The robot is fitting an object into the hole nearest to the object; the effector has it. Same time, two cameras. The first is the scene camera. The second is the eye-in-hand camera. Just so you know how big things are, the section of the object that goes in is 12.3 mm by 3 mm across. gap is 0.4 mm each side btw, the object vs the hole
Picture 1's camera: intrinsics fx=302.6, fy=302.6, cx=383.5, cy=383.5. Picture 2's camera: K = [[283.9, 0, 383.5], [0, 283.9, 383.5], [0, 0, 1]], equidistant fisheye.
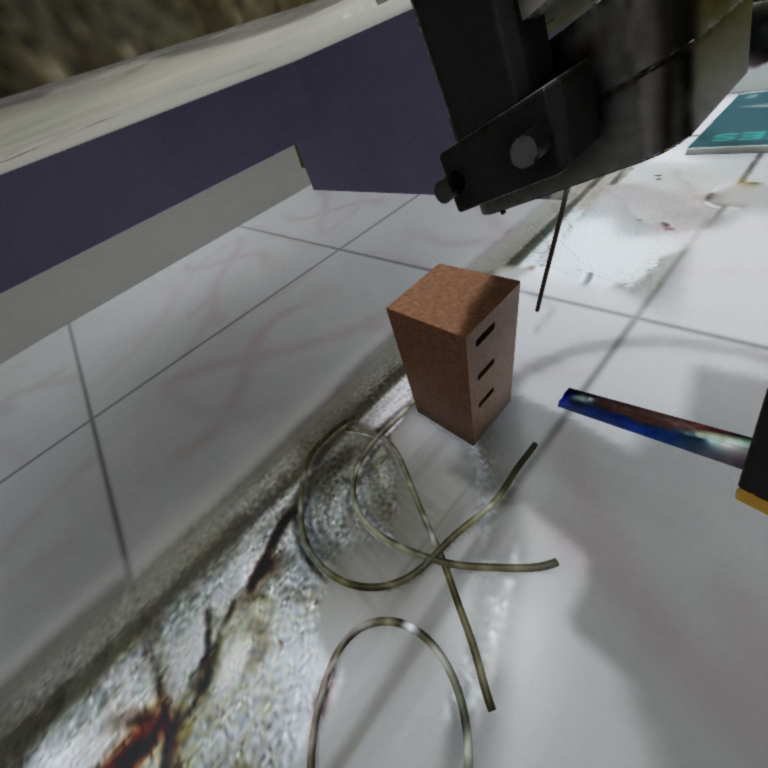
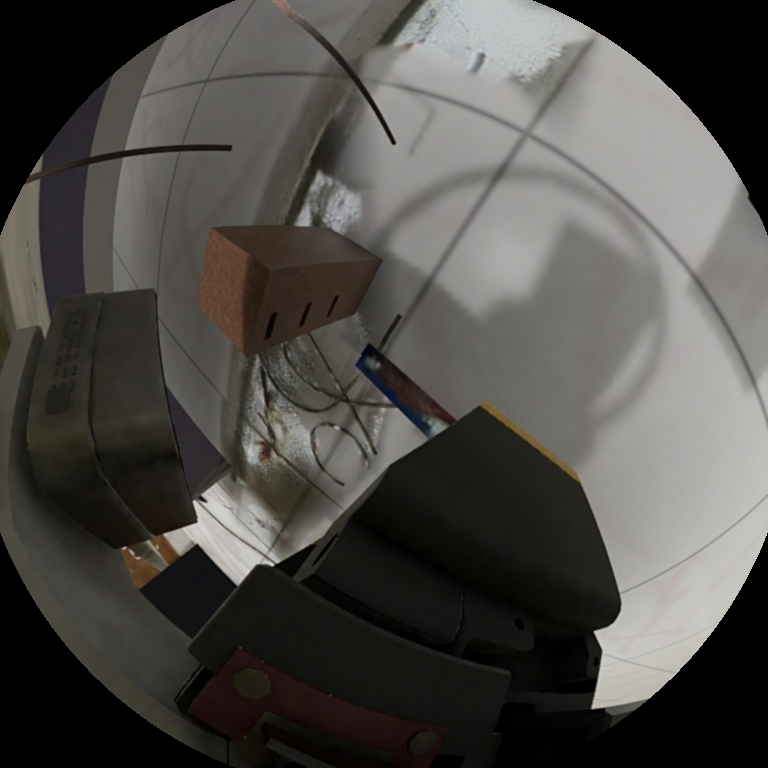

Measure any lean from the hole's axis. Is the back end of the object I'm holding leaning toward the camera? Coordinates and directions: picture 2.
Yes.

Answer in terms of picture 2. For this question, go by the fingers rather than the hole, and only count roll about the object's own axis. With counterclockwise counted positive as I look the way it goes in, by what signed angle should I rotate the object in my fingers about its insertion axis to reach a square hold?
15°

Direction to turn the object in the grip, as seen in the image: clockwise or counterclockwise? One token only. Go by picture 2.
counterclockwise

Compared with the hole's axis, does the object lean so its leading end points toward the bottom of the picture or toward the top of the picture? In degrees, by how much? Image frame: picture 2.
Up, 5°

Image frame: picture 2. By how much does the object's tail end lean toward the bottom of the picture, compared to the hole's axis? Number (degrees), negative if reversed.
5

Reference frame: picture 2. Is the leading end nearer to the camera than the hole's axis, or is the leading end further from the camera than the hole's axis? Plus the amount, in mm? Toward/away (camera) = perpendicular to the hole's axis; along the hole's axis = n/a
Nearer, 1.5 mm

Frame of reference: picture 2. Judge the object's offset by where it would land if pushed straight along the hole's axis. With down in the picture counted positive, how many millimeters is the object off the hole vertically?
-1.8 mm

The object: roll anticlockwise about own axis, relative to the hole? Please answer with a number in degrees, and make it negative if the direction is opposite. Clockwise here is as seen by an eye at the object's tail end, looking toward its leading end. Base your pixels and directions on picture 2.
-15

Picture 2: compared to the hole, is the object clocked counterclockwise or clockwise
clockwise
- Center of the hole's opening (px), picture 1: [486, 369]
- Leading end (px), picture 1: [562, 396]
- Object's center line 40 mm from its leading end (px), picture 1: [707, 440]
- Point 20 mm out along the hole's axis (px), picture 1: [529, 388]
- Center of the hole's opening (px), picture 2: [305, 314]
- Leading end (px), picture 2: [362, 353]
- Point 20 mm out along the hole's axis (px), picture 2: [338, 340]
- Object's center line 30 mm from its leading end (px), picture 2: [416, 405]
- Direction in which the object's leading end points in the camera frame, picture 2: [-0.70, -0.67, 0.26]
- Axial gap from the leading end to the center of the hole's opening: 32.1 mm
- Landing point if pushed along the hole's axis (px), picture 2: [306, 310]
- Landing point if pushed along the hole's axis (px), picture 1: [488, 365]
